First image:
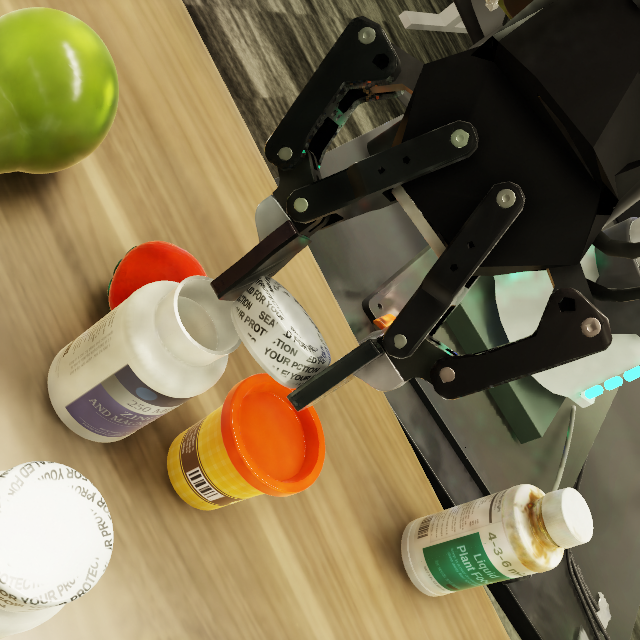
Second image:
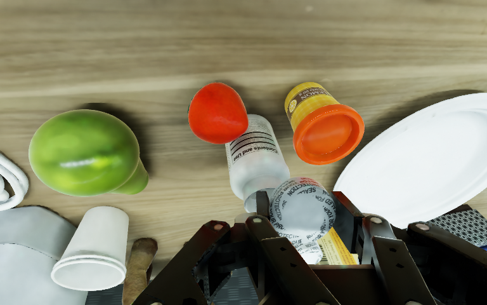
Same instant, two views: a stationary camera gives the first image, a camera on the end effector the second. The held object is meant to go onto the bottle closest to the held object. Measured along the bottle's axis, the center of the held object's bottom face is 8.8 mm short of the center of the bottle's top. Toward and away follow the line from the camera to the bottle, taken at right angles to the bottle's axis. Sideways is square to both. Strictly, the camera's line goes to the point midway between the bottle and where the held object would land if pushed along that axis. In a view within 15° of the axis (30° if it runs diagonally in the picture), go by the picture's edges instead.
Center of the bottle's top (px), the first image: [210, 314]
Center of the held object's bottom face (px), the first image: [263, 347]
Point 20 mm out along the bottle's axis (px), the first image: [244, 291]
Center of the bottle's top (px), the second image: [266, 203]
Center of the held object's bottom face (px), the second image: [298, 203]
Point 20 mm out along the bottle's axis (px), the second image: [272, 228]
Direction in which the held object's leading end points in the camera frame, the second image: [0.04, -0.27, 0.96]
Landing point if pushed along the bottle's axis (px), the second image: [294, 192]
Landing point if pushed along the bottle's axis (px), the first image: [248, 356]

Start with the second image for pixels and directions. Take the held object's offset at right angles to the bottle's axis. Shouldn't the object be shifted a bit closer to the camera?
No

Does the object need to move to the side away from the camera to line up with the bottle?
Yes

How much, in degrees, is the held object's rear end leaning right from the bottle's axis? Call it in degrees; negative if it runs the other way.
-2.1

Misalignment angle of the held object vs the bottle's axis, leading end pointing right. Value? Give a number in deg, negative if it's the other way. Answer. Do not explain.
2.1

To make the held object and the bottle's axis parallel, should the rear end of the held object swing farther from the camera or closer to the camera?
Farther

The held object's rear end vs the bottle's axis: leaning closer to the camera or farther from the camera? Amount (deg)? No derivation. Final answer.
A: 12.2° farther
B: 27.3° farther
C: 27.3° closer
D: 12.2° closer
C

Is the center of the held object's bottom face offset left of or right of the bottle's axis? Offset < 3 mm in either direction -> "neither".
Right

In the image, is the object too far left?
No

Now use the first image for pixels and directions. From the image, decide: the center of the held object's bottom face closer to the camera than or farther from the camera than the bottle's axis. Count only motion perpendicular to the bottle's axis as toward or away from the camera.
Farther

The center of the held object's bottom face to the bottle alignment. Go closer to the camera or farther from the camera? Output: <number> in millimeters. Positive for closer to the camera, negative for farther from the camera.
5

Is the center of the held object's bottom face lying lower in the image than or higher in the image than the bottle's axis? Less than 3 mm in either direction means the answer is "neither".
Lower
